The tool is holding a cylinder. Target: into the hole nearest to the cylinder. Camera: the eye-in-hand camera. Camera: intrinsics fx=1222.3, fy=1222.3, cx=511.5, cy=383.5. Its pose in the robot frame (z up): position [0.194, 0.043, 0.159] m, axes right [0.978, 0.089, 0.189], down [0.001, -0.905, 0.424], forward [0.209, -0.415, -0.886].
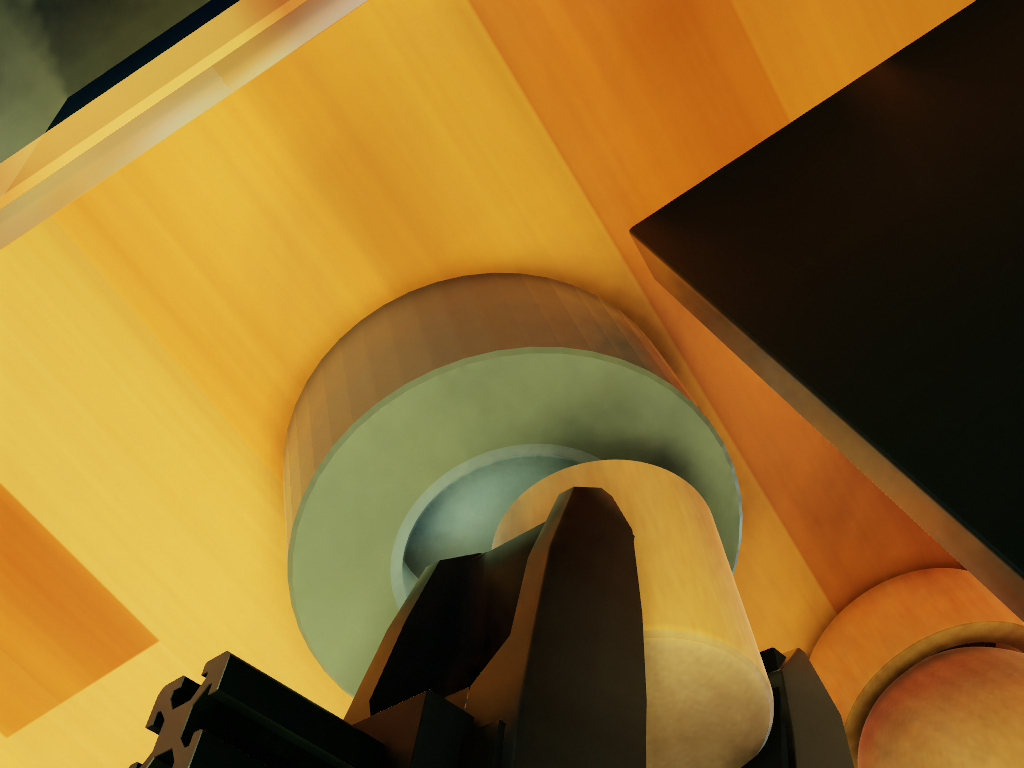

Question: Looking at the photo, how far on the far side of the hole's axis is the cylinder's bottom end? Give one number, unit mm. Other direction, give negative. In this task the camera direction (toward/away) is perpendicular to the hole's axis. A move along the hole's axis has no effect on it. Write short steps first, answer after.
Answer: Leading end at (604, 551), hole at (523, 561)
Gap along the axis ≈ 7.5 mm
Pushed straight in, it lands at (589, 520)
Its miss has a component of 12.6 px nearer to the camera
Scale that way ≈ 6.26 px/mm
Offset = 12.6 / 6.26 = 2.0 mm
Final answer: -2.0
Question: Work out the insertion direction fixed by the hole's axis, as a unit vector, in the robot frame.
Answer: [0.00, 0.00, -1.00]
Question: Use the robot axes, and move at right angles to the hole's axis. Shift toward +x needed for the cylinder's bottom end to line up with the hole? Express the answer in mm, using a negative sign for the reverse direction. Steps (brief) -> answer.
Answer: Move to the right ≈ -10.1 mm, along [0.91, 0.42, 0.00]
Move further from the camera ≈ 2.0 mm, along [0.42, -0.91, 0.00]
x: -10.1 × 0.91 + 2.0 × 0.42 = -8.4 mm
Final answer: -8.4
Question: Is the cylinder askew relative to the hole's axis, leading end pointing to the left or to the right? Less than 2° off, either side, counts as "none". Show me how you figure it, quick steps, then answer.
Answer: Leading end at (604, 551)
10 mm back along its center line: (615, 605)
If it were straight, that would be at (625, 597)
The difference has a component of 12.1 px to the left
At about 8.42 px/mm, that's 12.1 / 8.42 = 1.4 mm
Its back end leans asin(1.4 / 10) = 8° that way, so its leading end points to the right
Final answer: right
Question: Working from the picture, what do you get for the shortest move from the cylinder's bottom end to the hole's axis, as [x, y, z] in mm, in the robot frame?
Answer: [-8.4, -6.1, 0.0]
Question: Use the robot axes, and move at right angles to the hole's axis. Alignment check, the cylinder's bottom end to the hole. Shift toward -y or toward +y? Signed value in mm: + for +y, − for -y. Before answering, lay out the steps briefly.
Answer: Move to the right ≈ -10.1 mm, along [0.91, 0.42, 0.00]
Move further from the camera ≈ 2.0 mm, along [0.42, -0.91, 0.00]
y: -10.1 × 0.42 + 2.0 × -0.91 = -6.1 mm
Final answer: -6.1
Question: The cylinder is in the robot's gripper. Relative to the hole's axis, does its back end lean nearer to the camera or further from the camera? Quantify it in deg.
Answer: 4° further
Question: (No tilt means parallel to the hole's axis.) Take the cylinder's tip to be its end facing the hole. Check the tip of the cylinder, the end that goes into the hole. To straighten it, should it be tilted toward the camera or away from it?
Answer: Away from it
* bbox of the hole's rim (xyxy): [402, 454, 639, 659]
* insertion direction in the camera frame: [-0.19, -0.42, 0.89]
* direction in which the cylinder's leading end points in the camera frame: [-0.08, -0.53, 0.84]
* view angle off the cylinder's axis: 41°
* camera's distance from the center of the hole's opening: 16.3 cm
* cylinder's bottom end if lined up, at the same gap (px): (534, 594)
